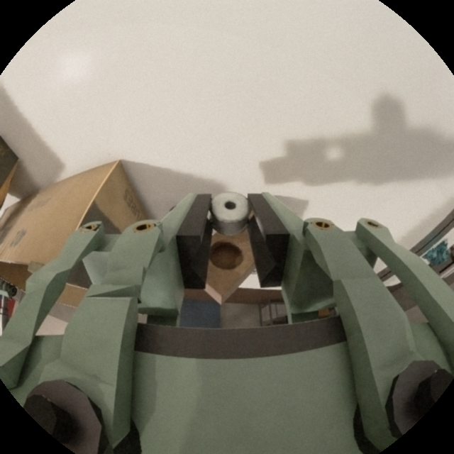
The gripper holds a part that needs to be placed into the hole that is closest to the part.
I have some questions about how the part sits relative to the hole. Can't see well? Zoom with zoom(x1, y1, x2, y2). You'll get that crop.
zoom(180, 170, 280, 270)
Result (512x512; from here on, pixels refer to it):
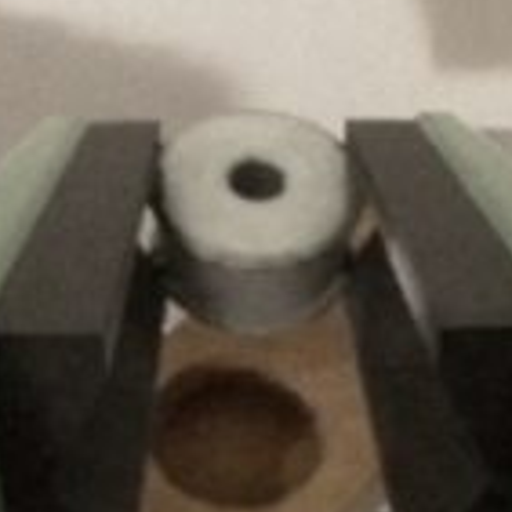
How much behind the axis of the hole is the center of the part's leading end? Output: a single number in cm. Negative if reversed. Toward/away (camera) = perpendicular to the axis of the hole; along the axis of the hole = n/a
0.29
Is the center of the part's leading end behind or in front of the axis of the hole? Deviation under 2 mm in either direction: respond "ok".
behind
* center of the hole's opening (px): [237, 427]
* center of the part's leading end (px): [251, 254]
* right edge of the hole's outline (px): [327, 433]
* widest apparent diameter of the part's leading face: 203 px
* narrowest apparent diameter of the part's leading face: 155 px
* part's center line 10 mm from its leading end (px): [255, 190]
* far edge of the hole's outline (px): [241, 353]
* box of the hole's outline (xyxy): [146, 353, 327, 509]
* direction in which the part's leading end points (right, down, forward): [-0.03, 0.61, 0.79]
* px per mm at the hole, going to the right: 7.5
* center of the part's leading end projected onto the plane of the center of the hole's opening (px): [241, 409]
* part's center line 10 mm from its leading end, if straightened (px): [255, 188]
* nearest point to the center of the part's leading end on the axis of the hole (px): [246, 274]
